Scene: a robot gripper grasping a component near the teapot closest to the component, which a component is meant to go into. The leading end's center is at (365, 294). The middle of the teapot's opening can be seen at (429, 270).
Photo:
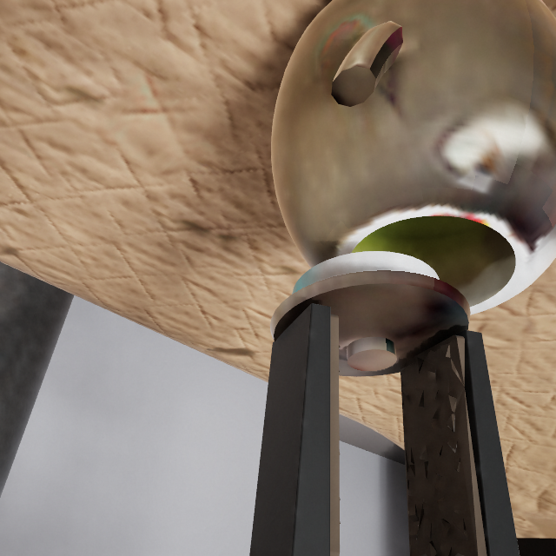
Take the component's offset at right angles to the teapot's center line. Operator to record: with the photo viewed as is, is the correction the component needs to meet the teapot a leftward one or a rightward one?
Rightward
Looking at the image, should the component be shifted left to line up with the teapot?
No
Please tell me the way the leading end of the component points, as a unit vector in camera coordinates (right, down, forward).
[0.00, -0.83, 0.56]
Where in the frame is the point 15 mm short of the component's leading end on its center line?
(371, 350)
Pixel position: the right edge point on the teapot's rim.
(515, 268)
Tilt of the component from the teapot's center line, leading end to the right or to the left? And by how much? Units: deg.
left, 6°
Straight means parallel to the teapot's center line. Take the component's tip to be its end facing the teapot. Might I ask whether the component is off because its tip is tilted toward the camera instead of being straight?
Yes
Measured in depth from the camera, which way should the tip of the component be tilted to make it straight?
Away from the camera
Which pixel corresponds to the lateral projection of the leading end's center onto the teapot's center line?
(430, 294)
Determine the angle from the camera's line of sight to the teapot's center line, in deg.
53°
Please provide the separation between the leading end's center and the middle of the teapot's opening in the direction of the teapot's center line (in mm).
7 mm
